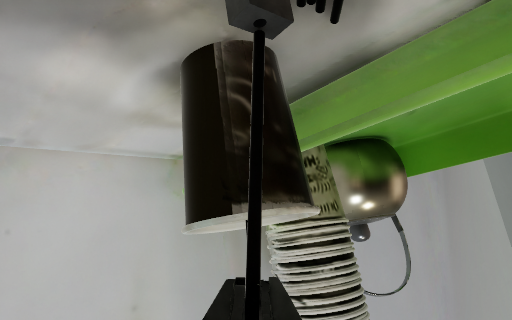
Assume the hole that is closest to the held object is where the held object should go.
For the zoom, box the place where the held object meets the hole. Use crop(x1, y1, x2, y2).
crop(190, 0, 320, 130)
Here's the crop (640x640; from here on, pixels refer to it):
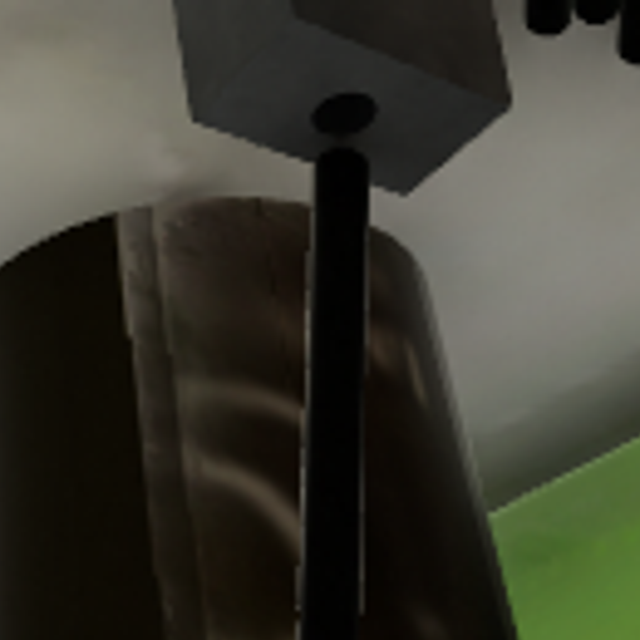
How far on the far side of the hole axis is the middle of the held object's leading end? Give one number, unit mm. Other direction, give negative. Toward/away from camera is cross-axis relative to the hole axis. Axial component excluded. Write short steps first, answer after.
Leading end at (340, 167), hole at (344, 114)
Gap along the axis ≈ 2.3 mm
Pushed straight in, it lands at (336, 140)
Its miss has a component of 23.4 px away from the camera
Scale that way ≈ 8.47 px/mm
Offset = 23.4 / 8.47 = 2.8 mm
So: 2.8
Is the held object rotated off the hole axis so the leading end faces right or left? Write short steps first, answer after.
Leading end at (340, 167)
30 mm back along its center line: (331, 535)
If it were straight, that would be at (405, 542)
The difference has a component of 70.7 px left
At about 14.55 px/mm, that's 70.7 / 14.55 = 4.9 mm
Its back end leans asin(4.9 / 30) = 9° that way, so its leading end points right
So: Right
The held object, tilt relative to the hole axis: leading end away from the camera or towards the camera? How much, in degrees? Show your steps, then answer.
If it were straight, the held object would be seen about 56° from end-on
It's seen about 52° from end-on
Its back end leans 56 - 52 = 4° towards the camera, so its leading end points away from the camera
So: 4° away
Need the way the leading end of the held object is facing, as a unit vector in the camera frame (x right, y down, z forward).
[0.02, -0.95, 0.31]
